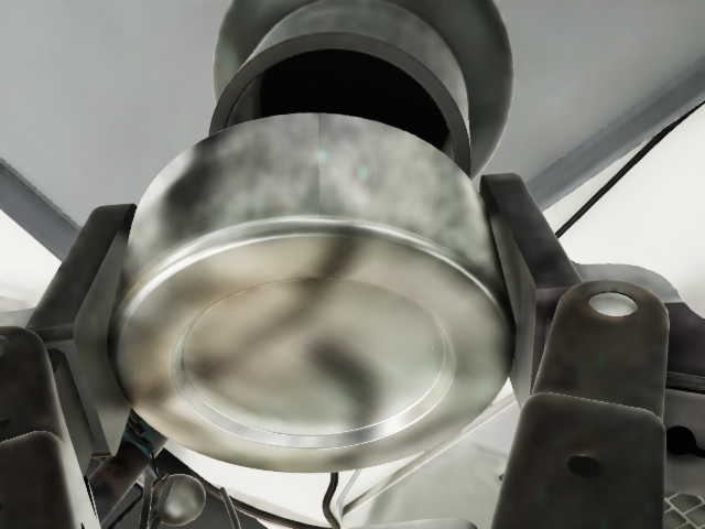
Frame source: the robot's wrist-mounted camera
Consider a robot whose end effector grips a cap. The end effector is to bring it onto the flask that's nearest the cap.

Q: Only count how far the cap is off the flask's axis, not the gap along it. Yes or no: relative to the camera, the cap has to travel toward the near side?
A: Yes

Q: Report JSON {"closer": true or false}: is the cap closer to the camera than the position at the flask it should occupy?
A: {"closer": false}

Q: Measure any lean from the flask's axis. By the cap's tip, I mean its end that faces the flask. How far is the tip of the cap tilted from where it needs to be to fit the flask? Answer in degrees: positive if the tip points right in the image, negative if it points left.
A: -12°

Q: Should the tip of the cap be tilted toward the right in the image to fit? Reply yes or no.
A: yes

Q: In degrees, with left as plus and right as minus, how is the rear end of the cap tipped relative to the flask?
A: -12°

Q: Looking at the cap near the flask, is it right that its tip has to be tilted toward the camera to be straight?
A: No
